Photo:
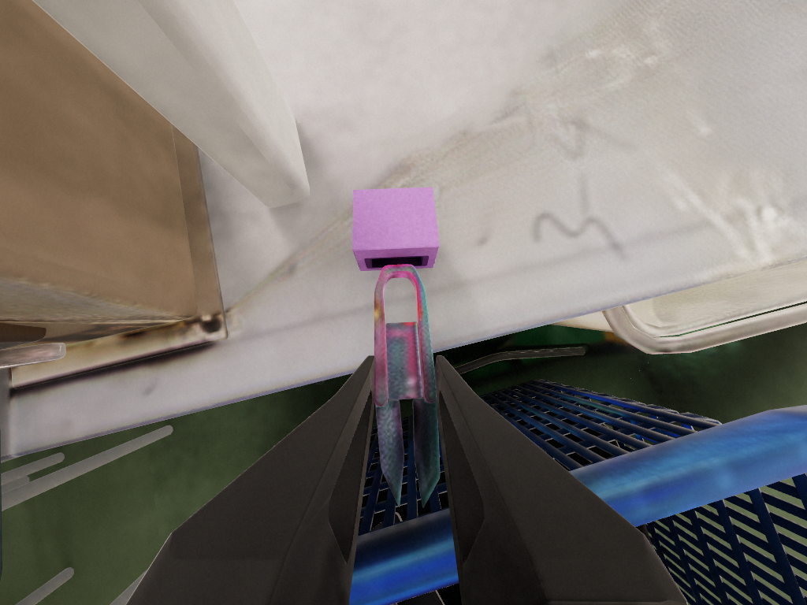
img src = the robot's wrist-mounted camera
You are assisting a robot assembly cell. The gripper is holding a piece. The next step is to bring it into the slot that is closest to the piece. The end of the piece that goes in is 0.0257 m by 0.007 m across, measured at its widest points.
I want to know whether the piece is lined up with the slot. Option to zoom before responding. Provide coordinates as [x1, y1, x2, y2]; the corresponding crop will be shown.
[280, 190, 520, 430]
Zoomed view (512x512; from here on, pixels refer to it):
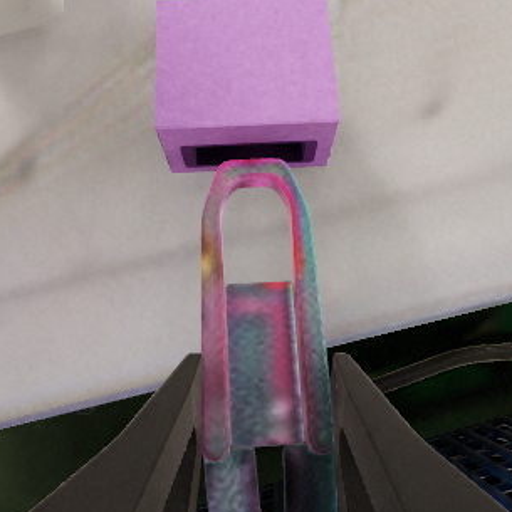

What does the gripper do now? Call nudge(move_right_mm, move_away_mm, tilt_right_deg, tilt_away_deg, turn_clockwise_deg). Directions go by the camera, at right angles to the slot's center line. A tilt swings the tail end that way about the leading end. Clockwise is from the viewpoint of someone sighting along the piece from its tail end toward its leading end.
nudge(-0.7, 1.7, 0, 0, -2)

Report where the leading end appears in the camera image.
(252, 164)

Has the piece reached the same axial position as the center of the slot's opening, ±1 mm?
No

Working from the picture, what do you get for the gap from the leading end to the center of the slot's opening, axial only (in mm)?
3.8 mm

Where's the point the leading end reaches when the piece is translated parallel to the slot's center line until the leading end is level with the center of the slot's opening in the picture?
(251, 151)

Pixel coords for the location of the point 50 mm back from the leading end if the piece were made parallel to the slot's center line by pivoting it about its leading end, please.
(263, 368)

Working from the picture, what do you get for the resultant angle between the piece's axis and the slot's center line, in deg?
0 deg
